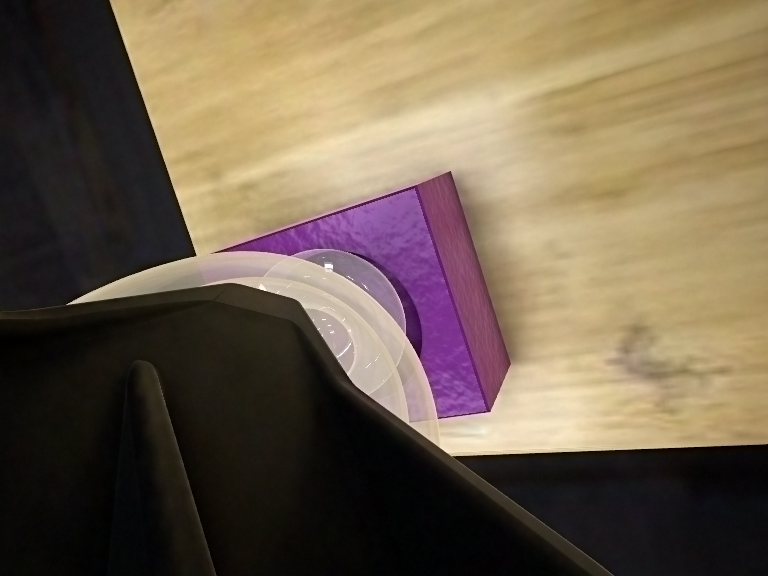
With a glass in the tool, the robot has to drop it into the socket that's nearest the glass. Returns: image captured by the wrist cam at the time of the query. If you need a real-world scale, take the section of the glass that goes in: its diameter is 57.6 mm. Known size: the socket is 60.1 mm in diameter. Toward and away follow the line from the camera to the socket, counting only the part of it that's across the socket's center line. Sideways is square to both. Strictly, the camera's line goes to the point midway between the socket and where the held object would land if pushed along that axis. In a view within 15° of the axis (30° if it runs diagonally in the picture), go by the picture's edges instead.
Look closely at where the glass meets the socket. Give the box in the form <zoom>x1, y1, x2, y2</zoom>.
<zoom>170, 150, 460, 440</zoom>
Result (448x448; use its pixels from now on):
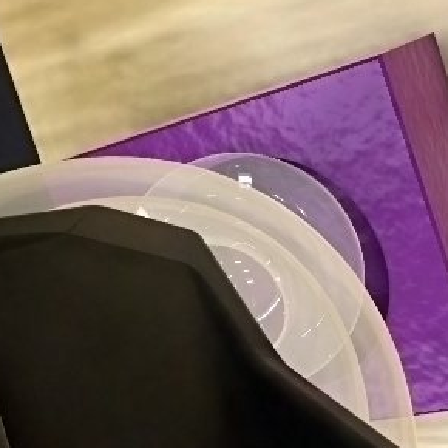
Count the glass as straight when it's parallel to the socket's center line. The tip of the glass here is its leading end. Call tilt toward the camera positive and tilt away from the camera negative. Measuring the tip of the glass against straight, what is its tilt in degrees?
-14°
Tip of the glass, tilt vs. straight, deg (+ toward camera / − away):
-14°
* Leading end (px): (243,272)
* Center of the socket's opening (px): (271,276)
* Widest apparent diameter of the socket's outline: 247 px
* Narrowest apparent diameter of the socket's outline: 207 px
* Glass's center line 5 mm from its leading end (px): (238,279)
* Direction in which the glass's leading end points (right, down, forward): [0.11, -0.23, 0.97]
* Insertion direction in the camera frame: [0.37, -0.29, 0.88]
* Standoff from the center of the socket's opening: 8.5 mm
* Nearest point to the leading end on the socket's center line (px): (256,288)
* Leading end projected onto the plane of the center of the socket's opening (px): (258,260)
